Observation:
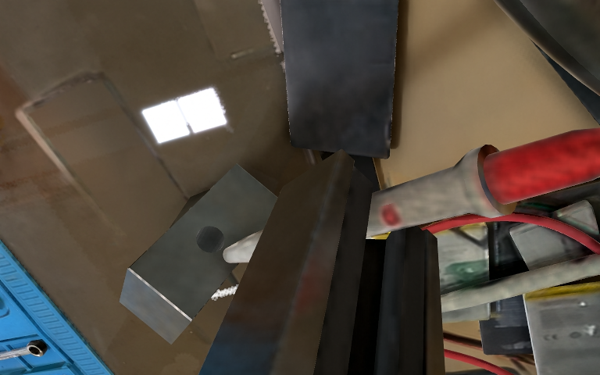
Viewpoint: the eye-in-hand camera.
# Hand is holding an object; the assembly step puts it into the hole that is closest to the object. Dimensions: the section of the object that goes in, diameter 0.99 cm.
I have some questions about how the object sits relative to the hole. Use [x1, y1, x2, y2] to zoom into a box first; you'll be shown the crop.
[170, 210, 290, 330]
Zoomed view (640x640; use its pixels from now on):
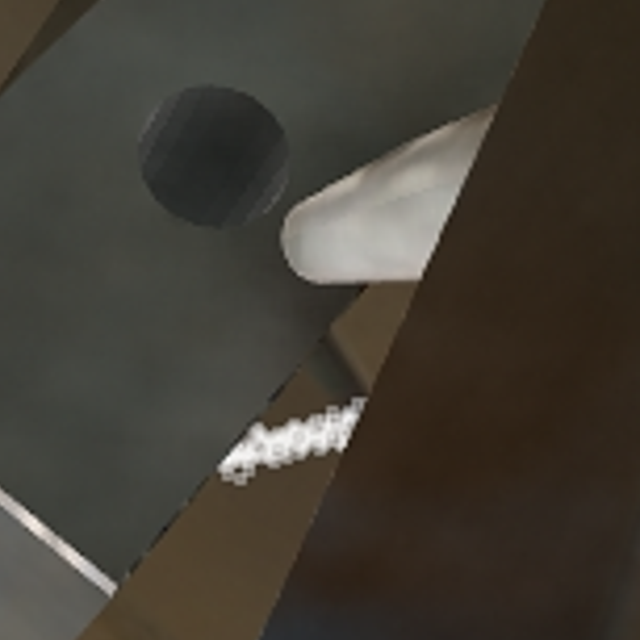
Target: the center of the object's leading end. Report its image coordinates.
[319, 240]
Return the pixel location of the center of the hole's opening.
[215, 155]
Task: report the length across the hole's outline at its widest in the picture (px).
154
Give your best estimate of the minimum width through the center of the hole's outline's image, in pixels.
139
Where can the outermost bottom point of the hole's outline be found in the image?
[206, 227]
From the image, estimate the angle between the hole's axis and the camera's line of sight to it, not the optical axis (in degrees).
26
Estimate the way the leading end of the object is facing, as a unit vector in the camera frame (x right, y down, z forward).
[-0.61, 0.26, 0.75]
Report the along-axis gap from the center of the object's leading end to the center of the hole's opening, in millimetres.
2
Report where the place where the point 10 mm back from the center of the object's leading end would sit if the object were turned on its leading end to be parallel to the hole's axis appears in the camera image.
[360, 187]
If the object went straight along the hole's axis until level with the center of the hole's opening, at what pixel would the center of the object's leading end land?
[311, 251]
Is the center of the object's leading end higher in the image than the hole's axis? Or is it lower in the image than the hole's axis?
lower
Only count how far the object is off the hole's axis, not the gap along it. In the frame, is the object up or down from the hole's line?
It's down from the line in the frame.
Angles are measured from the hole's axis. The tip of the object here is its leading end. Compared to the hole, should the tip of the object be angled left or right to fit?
Right.
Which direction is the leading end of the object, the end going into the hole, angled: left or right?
left
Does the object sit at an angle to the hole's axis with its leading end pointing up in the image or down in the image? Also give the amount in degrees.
10° up
